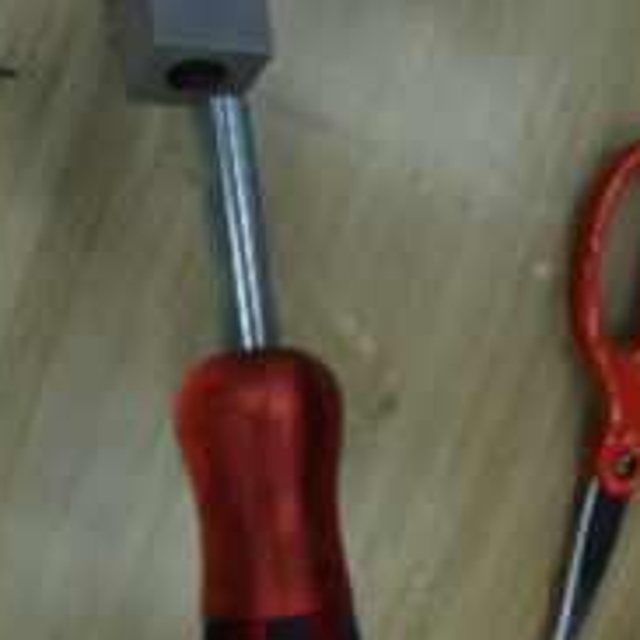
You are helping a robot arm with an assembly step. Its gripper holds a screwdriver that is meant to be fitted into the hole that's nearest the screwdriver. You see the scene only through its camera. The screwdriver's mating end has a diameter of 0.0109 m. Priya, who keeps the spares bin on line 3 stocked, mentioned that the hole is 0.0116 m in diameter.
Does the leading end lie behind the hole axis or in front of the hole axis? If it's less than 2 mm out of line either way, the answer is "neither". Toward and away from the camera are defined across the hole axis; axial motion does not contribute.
Behind
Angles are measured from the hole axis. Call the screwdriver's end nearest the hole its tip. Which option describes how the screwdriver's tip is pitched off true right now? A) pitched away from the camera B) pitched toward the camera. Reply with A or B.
B
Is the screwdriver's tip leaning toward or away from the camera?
It's leaning toward the camera.
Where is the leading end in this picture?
(218, 107)
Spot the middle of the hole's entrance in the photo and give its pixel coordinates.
(196, 75)
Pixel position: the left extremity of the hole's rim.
(163, 79)
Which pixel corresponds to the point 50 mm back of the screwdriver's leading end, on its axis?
(251, 366)
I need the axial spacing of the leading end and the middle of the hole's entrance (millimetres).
3.4 mm
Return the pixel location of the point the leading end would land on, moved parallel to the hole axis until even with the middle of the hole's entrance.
(216, 92)
